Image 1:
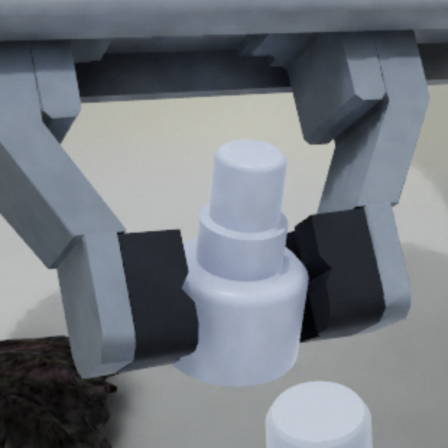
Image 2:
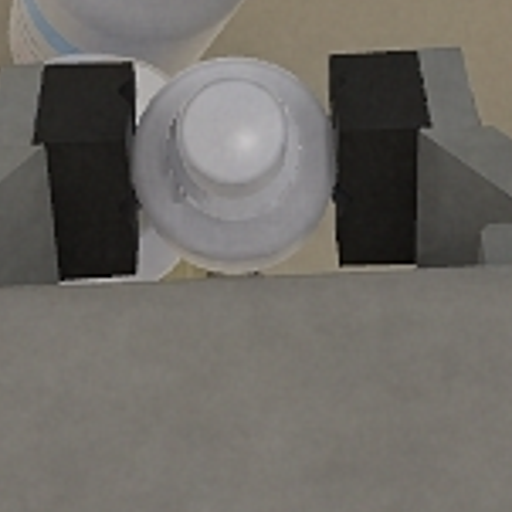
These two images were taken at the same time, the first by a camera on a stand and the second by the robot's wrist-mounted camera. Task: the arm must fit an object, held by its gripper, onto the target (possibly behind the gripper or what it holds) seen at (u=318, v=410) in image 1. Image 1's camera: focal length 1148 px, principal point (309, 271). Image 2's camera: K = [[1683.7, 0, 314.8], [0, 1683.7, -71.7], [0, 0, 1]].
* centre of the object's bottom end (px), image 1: (229, 345)
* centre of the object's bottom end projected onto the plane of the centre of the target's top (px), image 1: (234, 405)
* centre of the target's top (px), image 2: (121, 126)
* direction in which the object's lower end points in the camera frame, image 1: [-0.13, 0.86, 0.50]
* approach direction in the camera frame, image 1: [0.03, 0.83, 0.55]
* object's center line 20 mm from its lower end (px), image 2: (234, 150)
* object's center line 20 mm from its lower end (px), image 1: (242, 236)

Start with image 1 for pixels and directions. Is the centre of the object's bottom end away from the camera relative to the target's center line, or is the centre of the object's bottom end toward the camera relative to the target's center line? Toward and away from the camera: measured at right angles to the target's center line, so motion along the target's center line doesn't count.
away

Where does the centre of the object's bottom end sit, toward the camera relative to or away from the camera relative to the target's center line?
away
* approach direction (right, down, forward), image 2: [-0.21, 0.26, 0.94]

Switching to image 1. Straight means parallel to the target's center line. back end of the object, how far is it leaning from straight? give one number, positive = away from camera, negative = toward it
+3°
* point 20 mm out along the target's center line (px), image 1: (314, 311)
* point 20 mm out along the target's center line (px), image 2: (139, 98)
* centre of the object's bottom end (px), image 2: (235, 175)
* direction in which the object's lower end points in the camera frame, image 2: [-0.04, 0.27, 0.96]

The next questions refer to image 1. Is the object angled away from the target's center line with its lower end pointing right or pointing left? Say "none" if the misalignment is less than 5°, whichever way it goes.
left

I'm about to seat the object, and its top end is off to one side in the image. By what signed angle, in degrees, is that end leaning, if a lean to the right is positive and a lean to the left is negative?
9°
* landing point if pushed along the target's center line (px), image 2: (219, 188)

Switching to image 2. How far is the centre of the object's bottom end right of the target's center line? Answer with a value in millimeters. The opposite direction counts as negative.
11.9
